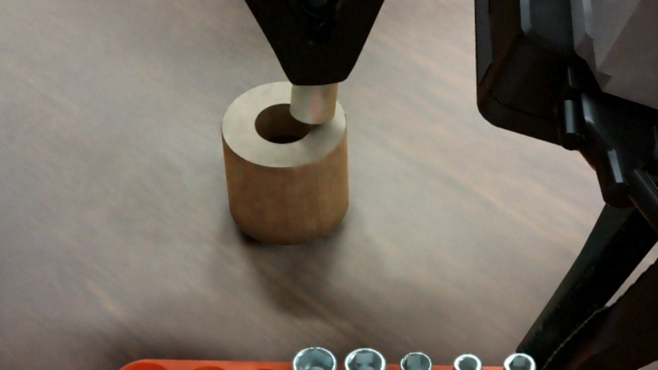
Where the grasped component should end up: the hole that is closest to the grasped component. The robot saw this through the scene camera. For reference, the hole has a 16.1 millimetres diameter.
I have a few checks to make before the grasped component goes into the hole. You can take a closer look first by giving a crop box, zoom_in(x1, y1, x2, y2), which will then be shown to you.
zoom_in(230, 20, 420, 210)
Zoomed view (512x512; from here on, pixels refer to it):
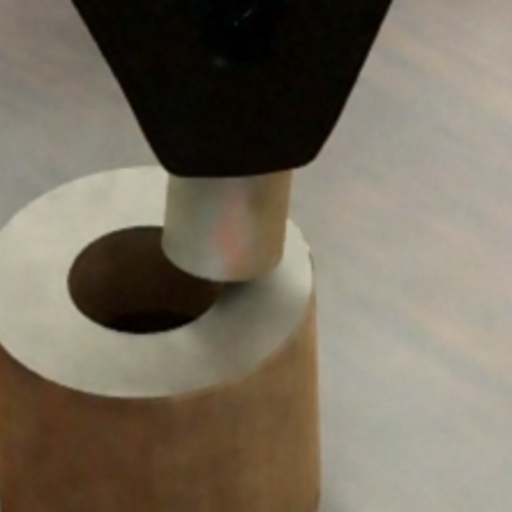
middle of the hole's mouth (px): [145, 279]
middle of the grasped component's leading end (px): [222, 252]
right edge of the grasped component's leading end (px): [282, 256]
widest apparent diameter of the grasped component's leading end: 122 px
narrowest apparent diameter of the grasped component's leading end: 62 px
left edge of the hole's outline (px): [66, 283]
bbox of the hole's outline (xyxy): [67, 225, 224, 334]
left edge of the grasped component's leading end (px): [161, 249]
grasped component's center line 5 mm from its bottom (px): [226, 210]
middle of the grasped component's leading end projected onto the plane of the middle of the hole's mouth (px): [223, 276]
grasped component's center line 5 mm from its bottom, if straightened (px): [220, 216]

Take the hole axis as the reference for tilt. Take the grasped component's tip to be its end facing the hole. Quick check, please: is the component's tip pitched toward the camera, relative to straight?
Yes

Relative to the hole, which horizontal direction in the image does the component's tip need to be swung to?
Right

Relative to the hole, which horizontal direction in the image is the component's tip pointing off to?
Left

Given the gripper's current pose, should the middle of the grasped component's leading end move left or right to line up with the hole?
left

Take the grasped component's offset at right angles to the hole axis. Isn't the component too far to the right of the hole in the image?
Yes
